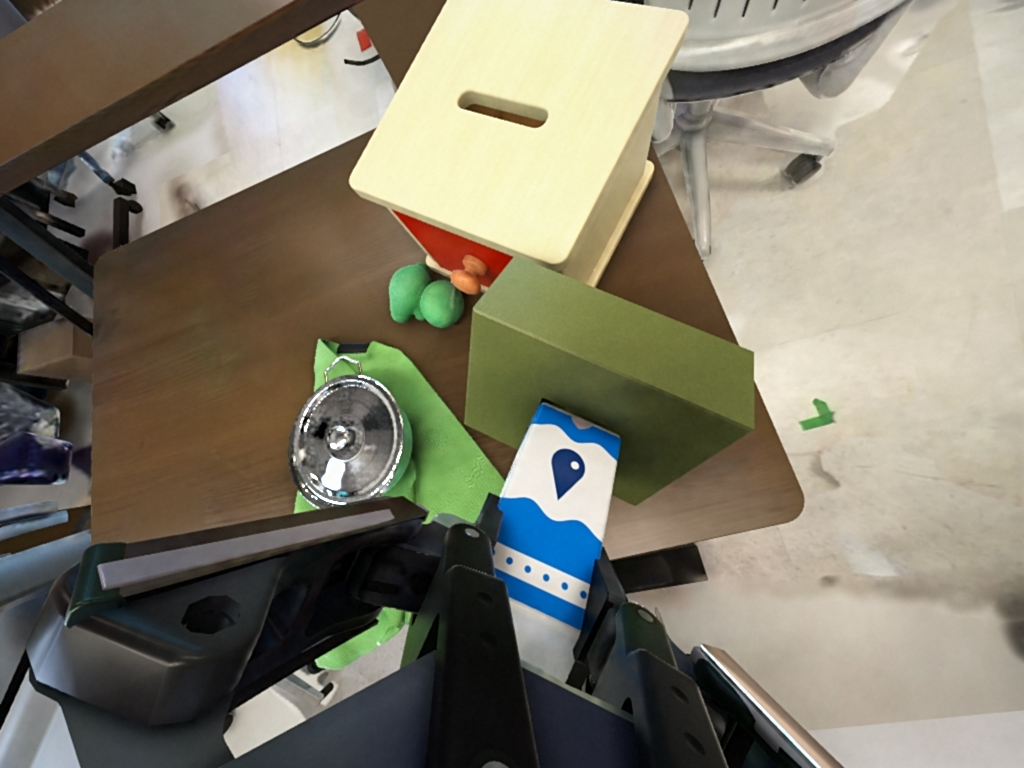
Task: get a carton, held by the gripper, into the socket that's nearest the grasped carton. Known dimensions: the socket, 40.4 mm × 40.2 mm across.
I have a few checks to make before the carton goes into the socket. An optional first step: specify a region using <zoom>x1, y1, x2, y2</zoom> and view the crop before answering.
<zoom>400, 340, 800, 740</zoom>
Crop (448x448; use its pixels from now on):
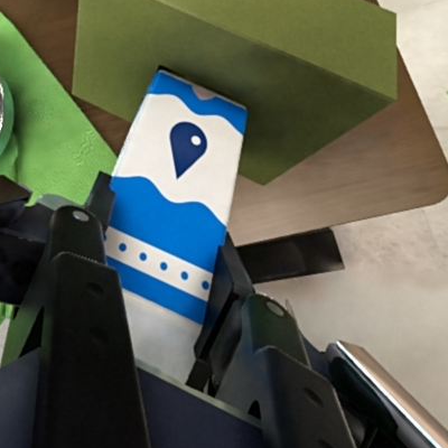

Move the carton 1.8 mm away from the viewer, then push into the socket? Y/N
No. Tilt the carton's back end 3° to the left and 4° away from the viewer, pivoting on its leading end. Then make that move, and guide it straight in.

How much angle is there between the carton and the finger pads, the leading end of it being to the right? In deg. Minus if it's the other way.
0

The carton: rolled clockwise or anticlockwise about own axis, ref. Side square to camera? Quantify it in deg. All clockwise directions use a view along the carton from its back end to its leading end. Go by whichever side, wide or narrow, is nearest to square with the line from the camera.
clockwise, 9°
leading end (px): (187, 108)
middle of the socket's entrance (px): (188, 106)
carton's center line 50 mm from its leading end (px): (152, 220)
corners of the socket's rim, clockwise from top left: (156, 62), (250, 105), (216, 143), (139, 107)
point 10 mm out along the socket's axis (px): (181, 124)
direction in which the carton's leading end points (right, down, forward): [0.35, -0.69, 0.64]
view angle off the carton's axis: 55°
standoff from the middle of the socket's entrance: 2.2 mm
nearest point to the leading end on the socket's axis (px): (187, 110)
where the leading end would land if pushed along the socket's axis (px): (189, 104)
